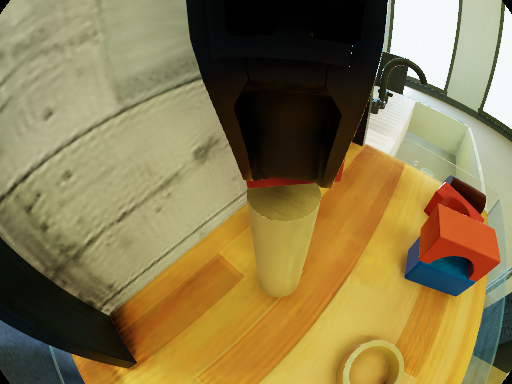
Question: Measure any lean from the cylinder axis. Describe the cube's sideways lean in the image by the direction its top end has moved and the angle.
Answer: Left, 2°

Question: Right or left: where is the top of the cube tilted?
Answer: left

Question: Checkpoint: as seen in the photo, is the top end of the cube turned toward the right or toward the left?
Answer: left

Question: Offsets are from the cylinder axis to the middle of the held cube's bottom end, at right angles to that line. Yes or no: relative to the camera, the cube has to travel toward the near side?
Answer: Yes

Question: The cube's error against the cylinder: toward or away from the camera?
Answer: Away

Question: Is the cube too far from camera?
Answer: Yes

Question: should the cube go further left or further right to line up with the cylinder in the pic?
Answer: further left
